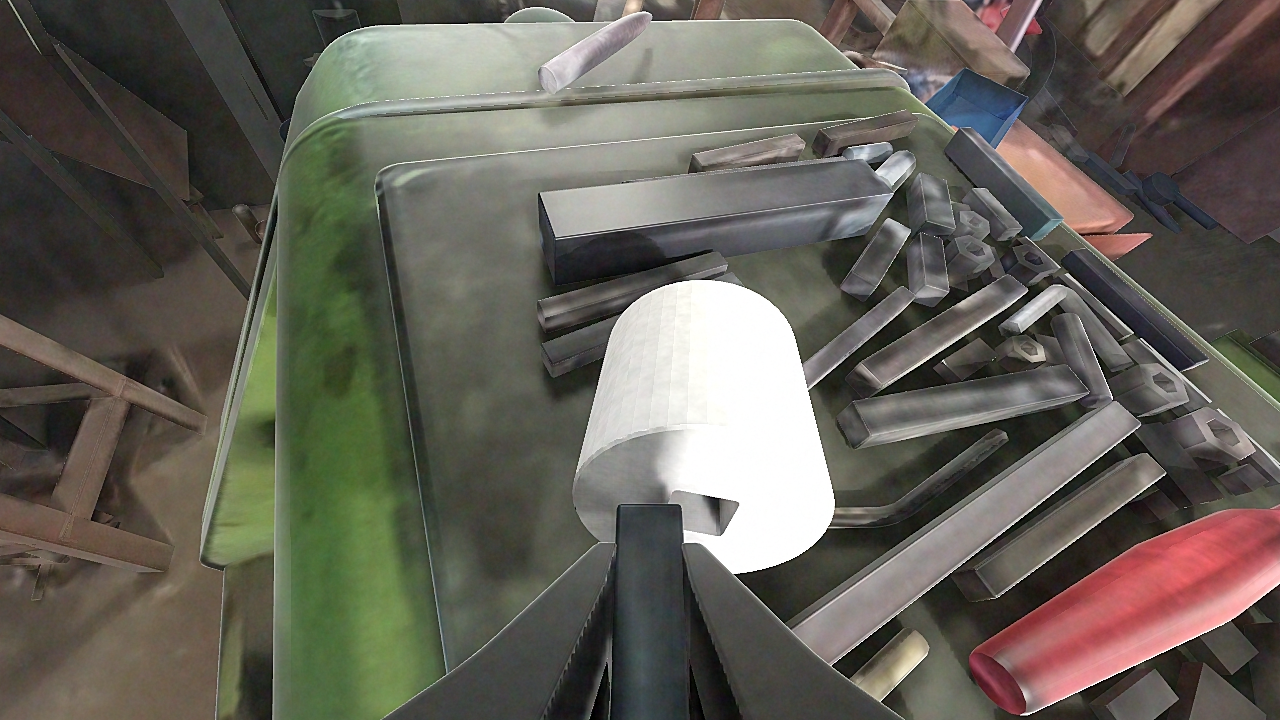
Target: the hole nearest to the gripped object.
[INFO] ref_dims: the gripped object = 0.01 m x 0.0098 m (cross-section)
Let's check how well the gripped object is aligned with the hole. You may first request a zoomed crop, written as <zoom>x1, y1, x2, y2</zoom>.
<zoom>410, 260, 870, 720</zoom>
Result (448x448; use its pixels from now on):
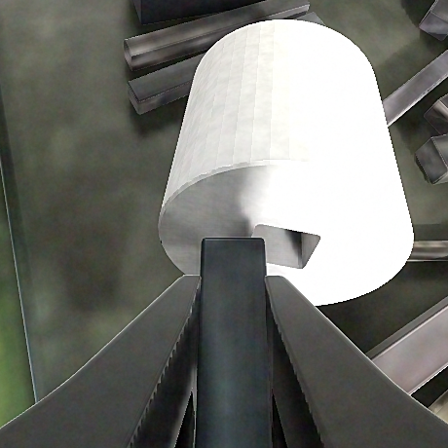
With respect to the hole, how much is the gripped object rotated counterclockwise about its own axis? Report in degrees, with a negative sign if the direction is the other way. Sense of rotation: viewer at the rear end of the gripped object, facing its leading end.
10.1
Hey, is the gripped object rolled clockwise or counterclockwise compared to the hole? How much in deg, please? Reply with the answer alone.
Counterclockwise, 10.1°
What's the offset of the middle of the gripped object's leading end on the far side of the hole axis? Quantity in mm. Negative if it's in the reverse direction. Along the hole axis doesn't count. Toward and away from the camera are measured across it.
-5.2
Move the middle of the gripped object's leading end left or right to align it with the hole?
Right
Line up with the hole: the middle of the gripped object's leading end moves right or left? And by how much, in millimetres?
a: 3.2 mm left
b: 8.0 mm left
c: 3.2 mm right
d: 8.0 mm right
d
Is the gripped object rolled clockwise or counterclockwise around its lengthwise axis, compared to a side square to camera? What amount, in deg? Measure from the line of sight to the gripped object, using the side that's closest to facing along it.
Clockwise, 0.1°
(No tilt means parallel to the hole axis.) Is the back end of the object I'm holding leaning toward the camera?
No.
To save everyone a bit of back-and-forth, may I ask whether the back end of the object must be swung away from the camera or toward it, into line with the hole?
Toward
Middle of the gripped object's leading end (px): (233, 246)
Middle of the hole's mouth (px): (281, 247)
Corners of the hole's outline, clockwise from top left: (256, 223), (322, 235), (303, 269), (243, 258)
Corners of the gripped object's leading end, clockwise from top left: (200, 235), (265, 235), (262, 257), (204, 256)
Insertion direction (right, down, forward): [0.10, -0.64, 0.76]
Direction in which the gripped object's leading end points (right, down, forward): [0.01, -0.80, 0.60]
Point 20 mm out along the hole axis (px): (280, 375)
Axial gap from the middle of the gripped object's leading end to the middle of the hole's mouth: 3.8 mm
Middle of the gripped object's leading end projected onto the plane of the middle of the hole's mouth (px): (235, 226)
